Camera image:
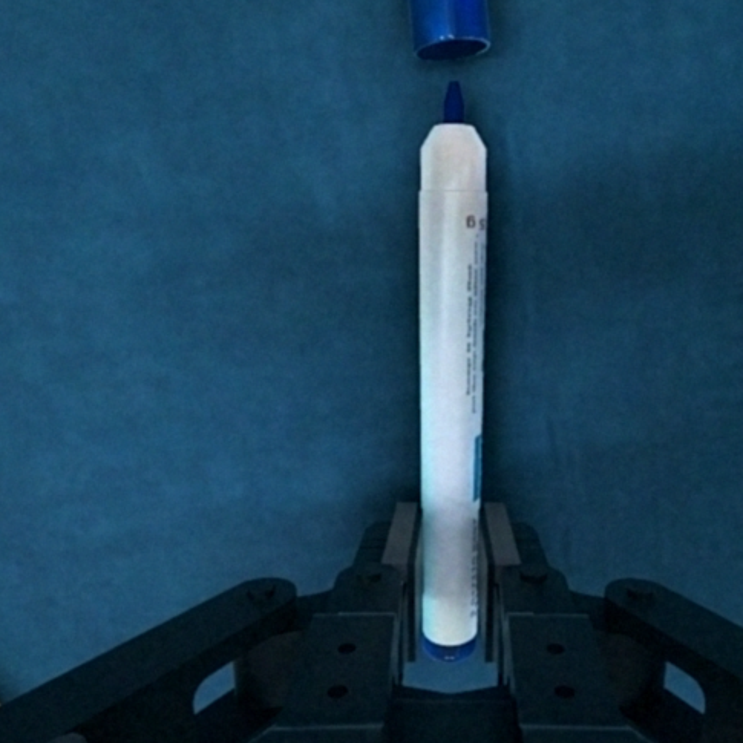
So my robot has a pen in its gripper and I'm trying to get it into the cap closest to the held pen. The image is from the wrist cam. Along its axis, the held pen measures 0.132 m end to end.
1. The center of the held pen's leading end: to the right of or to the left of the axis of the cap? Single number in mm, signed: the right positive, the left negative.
-0.2

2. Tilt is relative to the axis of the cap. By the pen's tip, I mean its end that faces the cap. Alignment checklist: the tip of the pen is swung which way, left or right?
right

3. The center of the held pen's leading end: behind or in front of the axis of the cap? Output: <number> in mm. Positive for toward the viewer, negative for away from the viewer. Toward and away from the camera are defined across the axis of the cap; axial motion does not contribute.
0.1

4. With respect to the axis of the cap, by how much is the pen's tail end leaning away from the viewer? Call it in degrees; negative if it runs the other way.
0

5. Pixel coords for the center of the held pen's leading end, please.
(454, 82)

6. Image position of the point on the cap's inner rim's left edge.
(416, 54)

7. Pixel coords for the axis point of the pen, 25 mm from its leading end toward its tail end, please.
(453, 217)

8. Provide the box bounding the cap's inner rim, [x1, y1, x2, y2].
[416, 39, 487, 60]

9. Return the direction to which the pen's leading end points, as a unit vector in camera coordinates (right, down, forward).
[0.01, -0.95, -0.32]

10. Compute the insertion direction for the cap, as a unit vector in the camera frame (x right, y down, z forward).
[-0.11, -0.94, -0.32]

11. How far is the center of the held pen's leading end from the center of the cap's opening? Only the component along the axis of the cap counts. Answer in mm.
5.5 mm

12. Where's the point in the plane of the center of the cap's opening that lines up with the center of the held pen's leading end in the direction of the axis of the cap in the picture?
(450, 50)

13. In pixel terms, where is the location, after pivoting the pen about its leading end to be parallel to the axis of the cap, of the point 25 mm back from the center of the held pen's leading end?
(467, 216)

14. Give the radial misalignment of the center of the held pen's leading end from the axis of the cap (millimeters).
0.3

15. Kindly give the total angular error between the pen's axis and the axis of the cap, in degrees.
7
